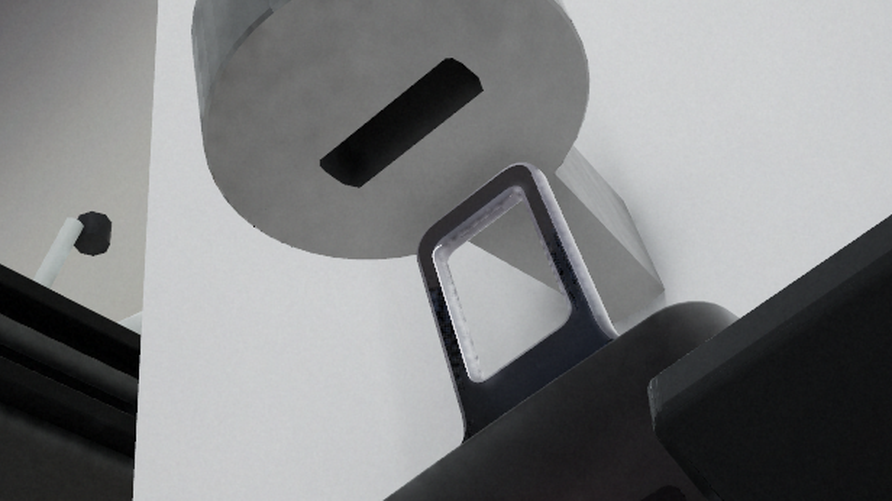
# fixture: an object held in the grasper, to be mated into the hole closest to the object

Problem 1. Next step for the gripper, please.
Tilt the object's tail end 5.5° away from the camera, pivoting on its leading end. Move the object 6 mm left. Then push it straight in.
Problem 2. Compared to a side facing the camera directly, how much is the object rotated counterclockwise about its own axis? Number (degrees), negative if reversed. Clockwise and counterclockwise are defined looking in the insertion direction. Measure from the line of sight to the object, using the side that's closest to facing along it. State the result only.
22.8
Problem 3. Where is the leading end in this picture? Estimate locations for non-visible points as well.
(473, 200)
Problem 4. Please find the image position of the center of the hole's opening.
(400, 125)
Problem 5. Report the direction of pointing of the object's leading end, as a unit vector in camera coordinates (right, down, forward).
[-0.17, -0.61, 0.78]
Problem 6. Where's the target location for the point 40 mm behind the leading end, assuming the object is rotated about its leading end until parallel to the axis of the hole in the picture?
(561, 459)
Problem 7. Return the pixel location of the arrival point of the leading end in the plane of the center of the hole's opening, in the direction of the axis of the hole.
(443, 113)
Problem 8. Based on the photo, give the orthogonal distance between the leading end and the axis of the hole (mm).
6 mm
